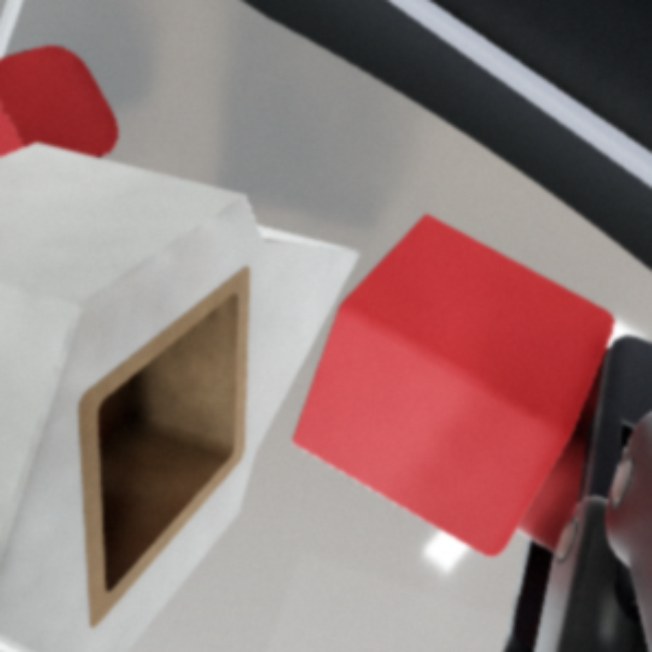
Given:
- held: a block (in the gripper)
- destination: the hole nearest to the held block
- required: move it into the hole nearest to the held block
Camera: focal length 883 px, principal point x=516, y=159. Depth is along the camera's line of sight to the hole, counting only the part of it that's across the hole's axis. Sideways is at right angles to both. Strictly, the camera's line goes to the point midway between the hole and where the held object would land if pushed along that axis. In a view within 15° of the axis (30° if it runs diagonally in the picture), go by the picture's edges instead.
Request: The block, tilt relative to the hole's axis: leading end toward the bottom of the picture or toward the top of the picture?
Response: Up
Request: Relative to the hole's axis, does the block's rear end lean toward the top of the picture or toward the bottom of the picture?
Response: Down
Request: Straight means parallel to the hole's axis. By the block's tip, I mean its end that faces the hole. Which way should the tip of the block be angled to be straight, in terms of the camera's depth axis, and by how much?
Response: Away from the camera, 9°
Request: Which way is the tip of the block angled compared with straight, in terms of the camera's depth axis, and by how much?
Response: Toward the camera, 9°
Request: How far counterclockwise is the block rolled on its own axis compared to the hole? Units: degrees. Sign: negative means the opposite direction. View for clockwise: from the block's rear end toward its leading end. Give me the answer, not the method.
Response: 5
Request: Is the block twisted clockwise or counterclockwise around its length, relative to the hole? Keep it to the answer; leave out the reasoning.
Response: Counterclockwise
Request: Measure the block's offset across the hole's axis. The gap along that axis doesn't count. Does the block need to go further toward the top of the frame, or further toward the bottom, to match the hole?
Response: Further toward the bottom
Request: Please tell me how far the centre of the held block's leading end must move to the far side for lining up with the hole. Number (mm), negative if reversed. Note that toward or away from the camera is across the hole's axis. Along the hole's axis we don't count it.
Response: -1
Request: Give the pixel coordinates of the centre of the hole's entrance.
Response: x=176, y=432
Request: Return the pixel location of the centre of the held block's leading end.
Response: x=361, y=323
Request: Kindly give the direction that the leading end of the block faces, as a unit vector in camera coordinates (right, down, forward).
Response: [-0.88, -0.46, 0.12]
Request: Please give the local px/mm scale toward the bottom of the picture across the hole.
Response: 6.6
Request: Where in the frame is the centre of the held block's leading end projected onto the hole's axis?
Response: x=308, y=474
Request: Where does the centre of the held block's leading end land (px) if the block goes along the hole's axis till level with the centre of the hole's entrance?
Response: x=234, y=288
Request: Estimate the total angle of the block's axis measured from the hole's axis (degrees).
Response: 15
